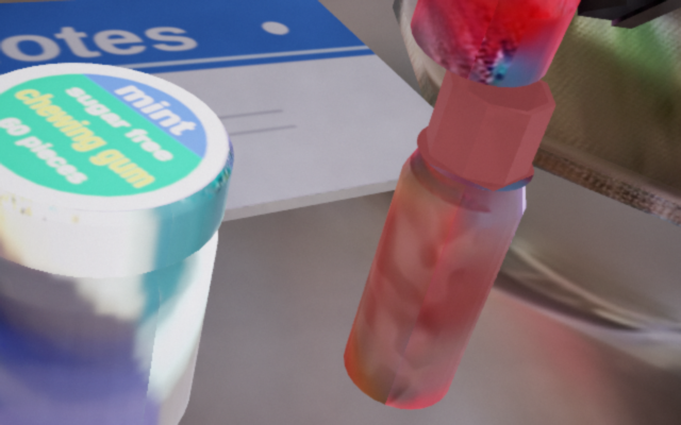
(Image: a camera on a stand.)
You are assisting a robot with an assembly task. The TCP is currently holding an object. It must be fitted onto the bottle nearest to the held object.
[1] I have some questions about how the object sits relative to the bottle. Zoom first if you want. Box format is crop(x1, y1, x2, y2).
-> crop(380, 0, 680, 300)
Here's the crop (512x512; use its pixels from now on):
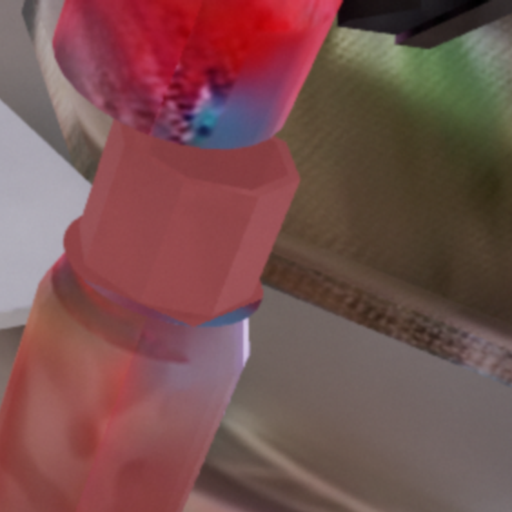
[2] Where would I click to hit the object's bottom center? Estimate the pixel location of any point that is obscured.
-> (170, 74)
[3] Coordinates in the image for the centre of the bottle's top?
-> (207, 143)
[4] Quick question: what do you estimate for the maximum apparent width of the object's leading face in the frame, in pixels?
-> 246
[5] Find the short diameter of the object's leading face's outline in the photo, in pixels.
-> 126
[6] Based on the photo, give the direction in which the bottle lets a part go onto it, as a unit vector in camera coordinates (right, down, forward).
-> [-0.22, 0.78, 0.58]
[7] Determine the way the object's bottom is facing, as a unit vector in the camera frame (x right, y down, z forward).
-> [-0.23, 0.70, 0.68]
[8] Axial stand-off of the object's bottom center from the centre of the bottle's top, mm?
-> 8.5 mm
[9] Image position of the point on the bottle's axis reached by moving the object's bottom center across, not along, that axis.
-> (230, 82)
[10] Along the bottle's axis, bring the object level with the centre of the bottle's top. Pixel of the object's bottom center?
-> (148, 137)
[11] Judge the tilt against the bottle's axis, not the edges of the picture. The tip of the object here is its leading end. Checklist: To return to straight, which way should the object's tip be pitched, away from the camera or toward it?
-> The tip should be pitched 7° toward the camera.
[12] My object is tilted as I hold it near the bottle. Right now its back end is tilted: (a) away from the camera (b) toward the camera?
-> b
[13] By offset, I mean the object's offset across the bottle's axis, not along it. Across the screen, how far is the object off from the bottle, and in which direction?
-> 7.0 mm to the left
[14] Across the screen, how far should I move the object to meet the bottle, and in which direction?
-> 7.0 mm to the right
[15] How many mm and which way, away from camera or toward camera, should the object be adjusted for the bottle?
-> 3.4 mm away from the camera.
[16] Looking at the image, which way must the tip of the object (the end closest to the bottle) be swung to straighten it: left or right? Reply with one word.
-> right
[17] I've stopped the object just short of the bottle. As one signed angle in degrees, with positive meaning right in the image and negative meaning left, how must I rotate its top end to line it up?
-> -3°
